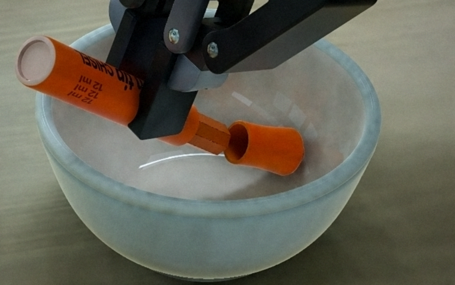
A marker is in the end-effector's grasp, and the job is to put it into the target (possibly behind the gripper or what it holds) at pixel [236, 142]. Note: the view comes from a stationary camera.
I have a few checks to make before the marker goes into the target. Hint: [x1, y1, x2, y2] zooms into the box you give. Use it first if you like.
[140, 80, 250, 190]
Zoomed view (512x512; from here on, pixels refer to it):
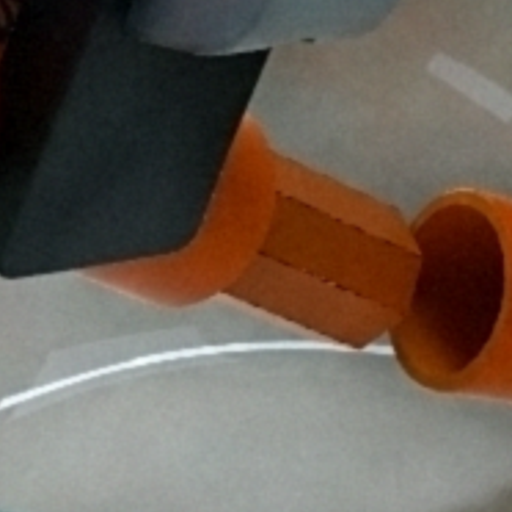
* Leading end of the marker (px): [355, 274]
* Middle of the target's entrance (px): [449, 290]
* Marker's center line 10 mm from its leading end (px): [293, 247]
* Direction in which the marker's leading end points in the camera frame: [0.51, 0.22, 0.83]
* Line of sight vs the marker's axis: 35°
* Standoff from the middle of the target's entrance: 5.6 mm
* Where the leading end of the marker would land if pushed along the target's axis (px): [405, 284]
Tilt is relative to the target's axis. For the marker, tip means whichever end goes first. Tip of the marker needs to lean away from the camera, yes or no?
No
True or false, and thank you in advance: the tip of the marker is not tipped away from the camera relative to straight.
False
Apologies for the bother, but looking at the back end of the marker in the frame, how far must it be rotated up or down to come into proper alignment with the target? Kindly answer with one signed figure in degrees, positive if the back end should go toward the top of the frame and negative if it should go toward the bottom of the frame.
-7°
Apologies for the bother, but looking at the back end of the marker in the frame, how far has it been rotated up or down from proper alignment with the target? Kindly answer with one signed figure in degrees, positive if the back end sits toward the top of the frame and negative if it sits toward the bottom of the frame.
+7°
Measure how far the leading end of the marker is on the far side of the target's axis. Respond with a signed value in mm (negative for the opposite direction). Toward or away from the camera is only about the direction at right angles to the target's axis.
6.1
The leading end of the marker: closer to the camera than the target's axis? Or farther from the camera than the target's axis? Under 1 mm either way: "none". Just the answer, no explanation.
Farther
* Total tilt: 20°
